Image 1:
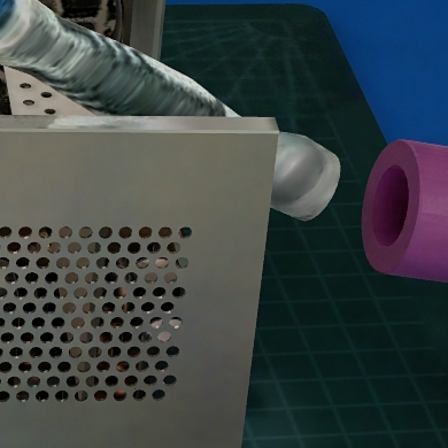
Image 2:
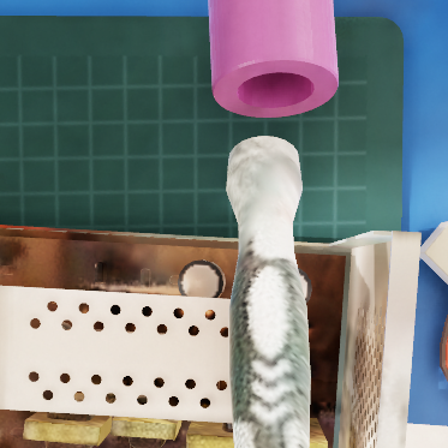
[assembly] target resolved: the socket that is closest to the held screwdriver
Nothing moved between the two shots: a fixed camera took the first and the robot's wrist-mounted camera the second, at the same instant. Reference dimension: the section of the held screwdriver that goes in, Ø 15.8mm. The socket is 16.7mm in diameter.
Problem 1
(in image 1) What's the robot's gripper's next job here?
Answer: Swing the held screwdriver's back end 16 degrees down in the image and 7 degrees away from the camera, pivoting on its leading end. Move the held screwdriver 1.4 mm down in the image and 3.0 mm toward the camera. Then push it straight in.
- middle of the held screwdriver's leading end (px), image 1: x=319, y=188
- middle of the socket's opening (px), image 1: x=390, y=206
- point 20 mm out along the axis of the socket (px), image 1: x=299, y=192
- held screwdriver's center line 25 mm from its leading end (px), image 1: x=220, y=137
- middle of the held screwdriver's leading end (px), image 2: x=263, y=156
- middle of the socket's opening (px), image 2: x=275, y=91
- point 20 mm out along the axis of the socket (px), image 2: x=280, y=179
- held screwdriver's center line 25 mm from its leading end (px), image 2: x=266, y=257
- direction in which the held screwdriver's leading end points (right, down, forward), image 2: [-0.01, -0.90, 0.44]
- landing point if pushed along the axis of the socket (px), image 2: x=260, y=92
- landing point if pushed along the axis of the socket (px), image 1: x=385, y=198
